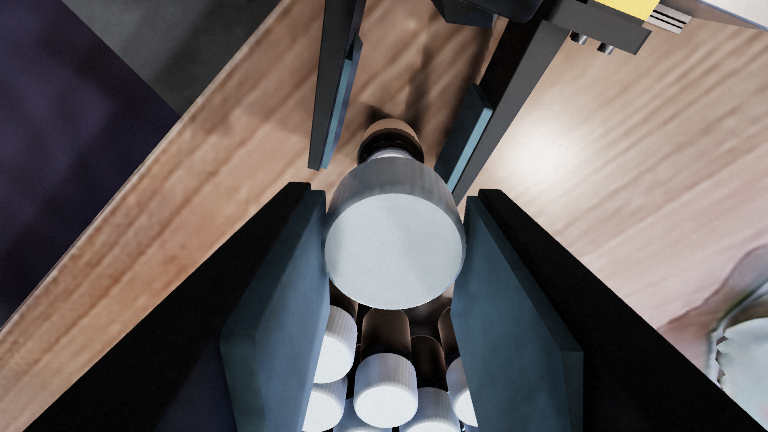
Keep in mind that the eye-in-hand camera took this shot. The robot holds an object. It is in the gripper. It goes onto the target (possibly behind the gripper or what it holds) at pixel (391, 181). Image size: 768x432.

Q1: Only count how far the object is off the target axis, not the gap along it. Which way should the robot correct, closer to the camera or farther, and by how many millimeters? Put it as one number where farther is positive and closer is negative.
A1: +2 mm
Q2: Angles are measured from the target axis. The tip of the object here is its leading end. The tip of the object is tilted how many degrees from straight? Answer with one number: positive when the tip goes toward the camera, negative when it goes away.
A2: +4°
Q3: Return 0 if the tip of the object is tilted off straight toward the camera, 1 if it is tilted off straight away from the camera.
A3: 0
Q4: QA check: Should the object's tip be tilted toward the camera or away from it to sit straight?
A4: The tip should be tilted 4° away from the camera.
